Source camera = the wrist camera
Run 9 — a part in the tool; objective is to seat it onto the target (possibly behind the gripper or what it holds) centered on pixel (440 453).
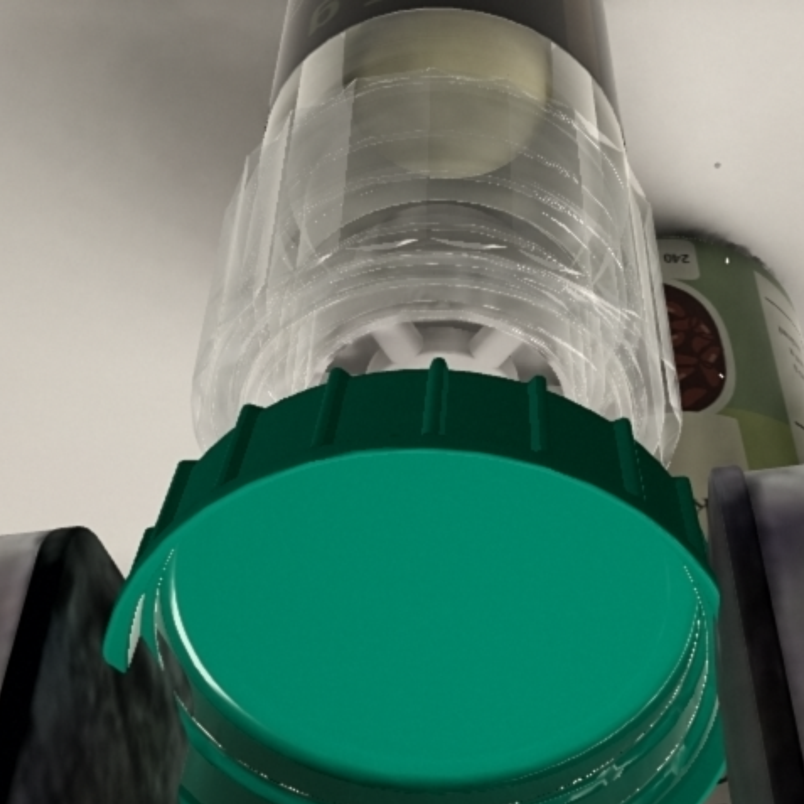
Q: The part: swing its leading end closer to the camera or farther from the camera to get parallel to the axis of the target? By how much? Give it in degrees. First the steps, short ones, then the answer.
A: Leading end at [437, 594]
10 mm back along its center line: [430, 698]
If it were straight, that would be at [435, 721]
The difference has a component of 18.9 px closer to the camera
At about 7.93 px/mm, that's 18.9 / 7.93 = 2.4 mm
Its rear end leans asin(2.4 / 10) = 14° that way, so its leading end points farther from the camera
Final answer: Closer, 14°
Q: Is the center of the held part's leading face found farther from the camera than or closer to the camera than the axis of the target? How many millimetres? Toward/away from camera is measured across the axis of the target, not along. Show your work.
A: Leading end at [437, 594], target at [440, 453]
Gap along the axis ≈ 28.6 mm
Pushed straight on, it lands at [442, 318]
Its miss has a component of 134.3 px closer to the camera
Scale that way ≈ 7.81 px/mm
Offset = 134.3 / 7.81 = 17.2 mm
Final answer: Closer, 17.2 mm
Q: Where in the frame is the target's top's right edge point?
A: [635, 456]
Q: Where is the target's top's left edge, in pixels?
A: [239, 449]
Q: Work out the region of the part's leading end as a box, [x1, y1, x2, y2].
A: [148, 345, 716, 783]
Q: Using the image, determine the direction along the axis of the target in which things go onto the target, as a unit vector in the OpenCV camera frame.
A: [-0.06, -0.76, 0.64]
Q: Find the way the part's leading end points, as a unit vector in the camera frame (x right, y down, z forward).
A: [-0.04, -0.58, 0.81]
